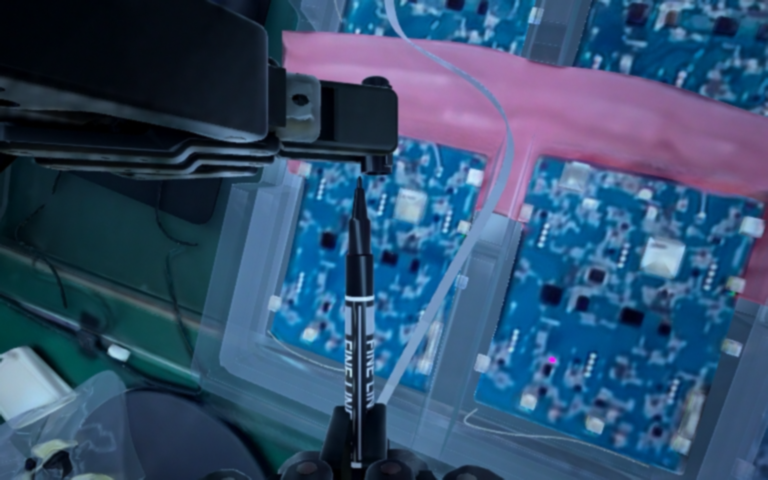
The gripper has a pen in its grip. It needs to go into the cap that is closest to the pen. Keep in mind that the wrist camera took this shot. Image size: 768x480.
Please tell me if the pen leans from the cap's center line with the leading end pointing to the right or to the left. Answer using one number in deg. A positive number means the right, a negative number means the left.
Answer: 0

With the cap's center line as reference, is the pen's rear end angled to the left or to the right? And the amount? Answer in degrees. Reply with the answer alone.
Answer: 0 deg

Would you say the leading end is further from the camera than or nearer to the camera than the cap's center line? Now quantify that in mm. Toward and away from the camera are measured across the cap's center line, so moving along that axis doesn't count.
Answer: Hard to tell from this view: probably between 8.0 mm nearer and 3.0 mm further. A closer look or another angle would help.

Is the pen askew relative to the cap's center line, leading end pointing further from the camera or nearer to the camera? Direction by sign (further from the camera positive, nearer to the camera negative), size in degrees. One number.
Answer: -2

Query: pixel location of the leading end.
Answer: [359, 176]

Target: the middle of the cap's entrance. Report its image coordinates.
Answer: [376, 173]

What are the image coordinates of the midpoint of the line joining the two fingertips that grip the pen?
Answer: [360, 432]

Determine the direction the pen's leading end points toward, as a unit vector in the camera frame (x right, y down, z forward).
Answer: [0.00, -1.00, -0.04]

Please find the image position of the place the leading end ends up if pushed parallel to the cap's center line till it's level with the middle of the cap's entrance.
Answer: [359, 170]

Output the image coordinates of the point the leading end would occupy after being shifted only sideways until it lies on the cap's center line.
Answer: [376, 178]
